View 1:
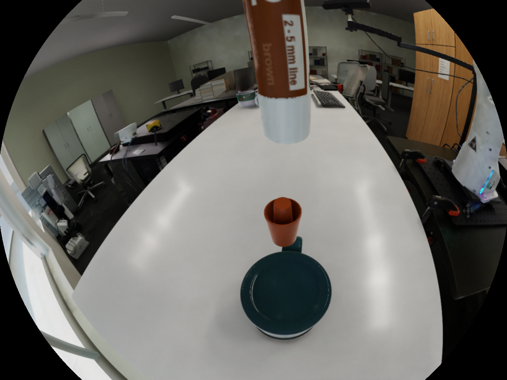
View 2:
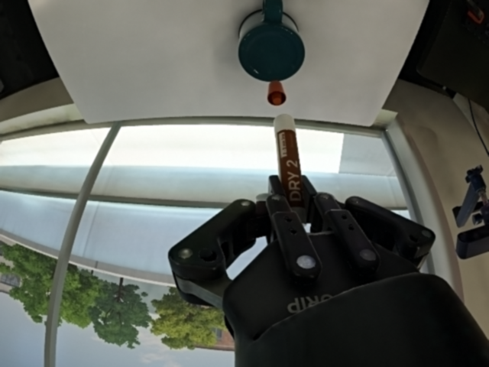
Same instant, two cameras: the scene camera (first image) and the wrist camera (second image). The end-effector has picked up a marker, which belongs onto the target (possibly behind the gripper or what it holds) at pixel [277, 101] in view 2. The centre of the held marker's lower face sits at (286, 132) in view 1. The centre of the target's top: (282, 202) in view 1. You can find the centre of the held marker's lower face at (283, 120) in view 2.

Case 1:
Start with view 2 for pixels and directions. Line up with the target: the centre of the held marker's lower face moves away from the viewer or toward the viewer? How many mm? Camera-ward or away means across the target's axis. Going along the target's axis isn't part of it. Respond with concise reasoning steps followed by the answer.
View 2: leading end at (283, 120), target at (277, 101)
View 1: leading end at (286, 132), target at (282, 202)
Let g be the gap along the axis, d the offset away from view 2's camera, and s the offset to the right in view 2
s ≈ 3.8 mm
In view 2 it looks 16.8 mm out along the axis: 0.6 g + 0.8 d - 0.01 s = 16.8
In view 1 it looks 26.1 mm out along the axis: 0.7 g - 0.71 d + 0.03 s = 26.1
Solving: g = 33.2 mm, d = -3.9 mm
Answer: away, 3.9 mm
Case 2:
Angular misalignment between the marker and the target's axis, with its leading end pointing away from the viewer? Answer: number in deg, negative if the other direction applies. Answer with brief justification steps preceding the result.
If it were straight, the marker would be seen about 42° from end-on
It's seen about 50° from end-on
Its back end leans 50 - 42 = 8° away from the viewer, so its leading end points toward the viewer
Answer: -8
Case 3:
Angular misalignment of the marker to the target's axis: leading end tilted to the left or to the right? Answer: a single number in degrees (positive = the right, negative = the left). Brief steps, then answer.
Leading end at (283, 120)
50 mm back along its center line: (290, 172)
If it were straight, that would be at (288, 167)
The difference has a component of 0.8 px to the right
At about 1.37 px/mm, that's 0.8 / 1.37 = 0.6 mm
Its back end leans asin(0.6 / 50) = 1° that way, so its leading end points to the left
Answer: -1
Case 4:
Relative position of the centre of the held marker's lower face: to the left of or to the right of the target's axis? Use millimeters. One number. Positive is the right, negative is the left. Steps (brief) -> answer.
Leading end at (283, 120), target at (277, 101)
Gap along the axis ≈ 33.3 mm
Pushed straight on, it lands at (280, 98)
Its miss has a component of 3.9 px to the right
Scale that way ≈ 1.03 px/mm
Offset = 3.9 / 1.03 = 3.8 mm
Answer: +3.8
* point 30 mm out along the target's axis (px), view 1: (278, 145)
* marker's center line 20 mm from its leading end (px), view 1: (283, 80)
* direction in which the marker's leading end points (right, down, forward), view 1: [0.14, 0.66, 0.74]
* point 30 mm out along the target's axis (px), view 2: (279, 121)
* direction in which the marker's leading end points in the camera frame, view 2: [0.00, -0.91, 0.42]
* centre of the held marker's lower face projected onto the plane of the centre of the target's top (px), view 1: (289, 196)
